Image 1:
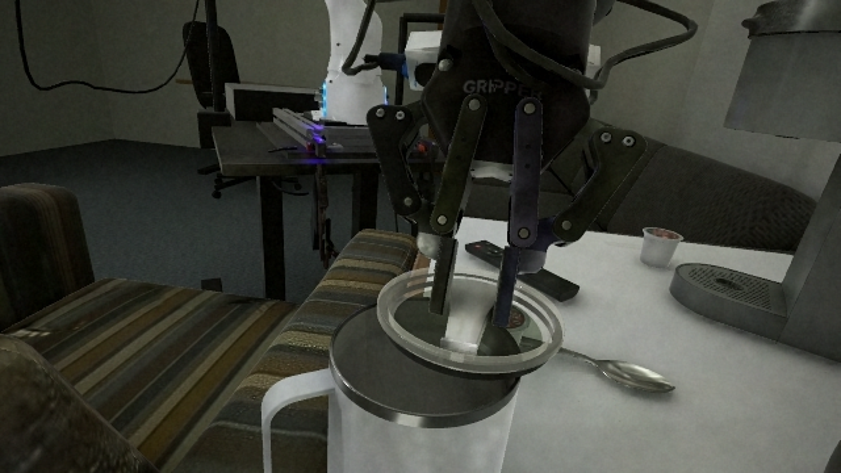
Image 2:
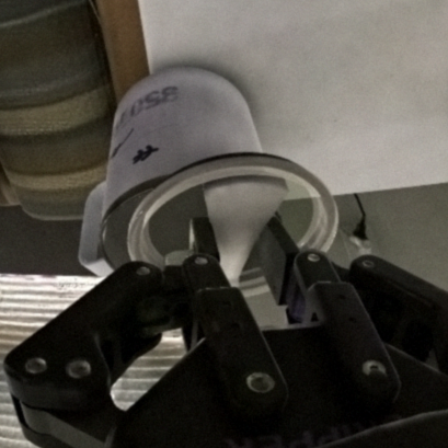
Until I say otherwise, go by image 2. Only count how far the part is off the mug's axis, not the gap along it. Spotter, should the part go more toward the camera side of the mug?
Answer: No
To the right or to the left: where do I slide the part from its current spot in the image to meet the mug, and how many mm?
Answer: To the left, 19.1 mm
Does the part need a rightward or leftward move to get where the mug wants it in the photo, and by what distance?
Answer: Leftward, 19.1 mm
